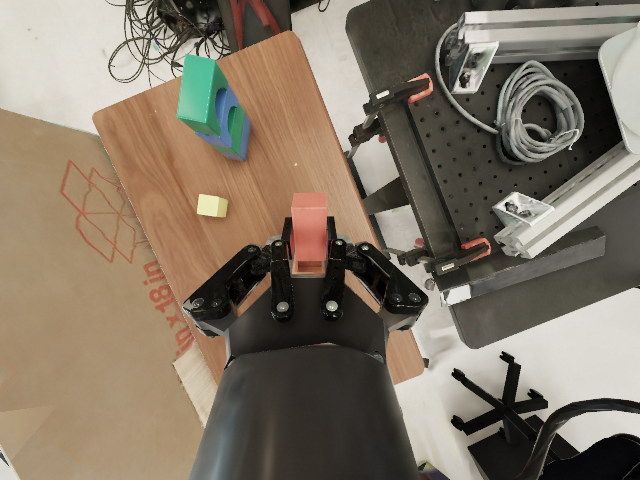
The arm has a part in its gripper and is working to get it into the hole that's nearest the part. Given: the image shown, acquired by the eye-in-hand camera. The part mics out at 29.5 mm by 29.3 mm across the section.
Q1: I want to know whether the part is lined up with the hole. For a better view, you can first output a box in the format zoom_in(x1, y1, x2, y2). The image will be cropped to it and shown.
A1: zoom_in(260, 180, 400, 320)
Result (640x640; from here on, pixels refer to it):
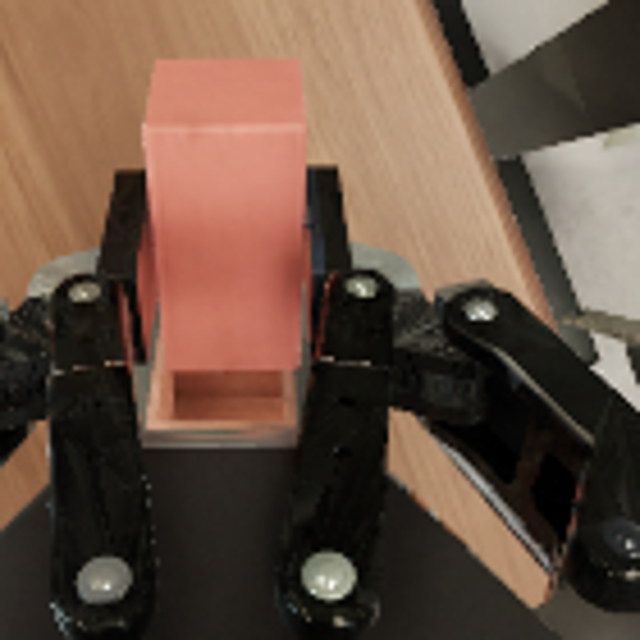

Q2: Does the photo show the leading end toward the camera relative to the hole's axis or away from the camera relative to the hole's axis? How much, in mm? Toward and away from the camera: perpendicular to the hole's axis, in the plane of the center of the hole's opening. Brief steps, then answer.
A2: Leading end at (232, 328), hole at (223, 375)
Gap along the axis ≈ 25.4 mm
Pushed straight in, it lands at (235, 405)
Its miss has a component of 30.5 px toward the camera
Scale that way ≈ 2.86 px/mm
Offset = 30.5 / 2.86 = 10.7 mm
=> 10.7 mm toward

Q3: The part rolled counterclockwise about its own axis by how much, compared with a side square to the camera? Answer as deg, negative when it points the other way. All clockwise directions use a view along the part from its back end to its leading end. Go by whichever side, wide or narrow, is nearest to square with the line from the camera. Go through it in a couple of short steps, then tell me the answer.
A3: Across its leading end, its midline runs from (168, 329) to (296, 327)
Square to the camera, that would run from (168, 330) to (296, 326)
So it's rolled about 2° clockwise
=> -2
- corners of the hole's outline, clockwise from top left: (167, 333), (283, 333), (286, 420), (156, 421)
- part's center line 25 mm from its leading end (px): (230, 239)
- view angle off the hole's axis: 45°
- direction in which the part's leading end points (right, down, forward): [-0.01, 0.79, 0.62]
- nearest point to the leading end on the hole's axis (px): (220, 298)
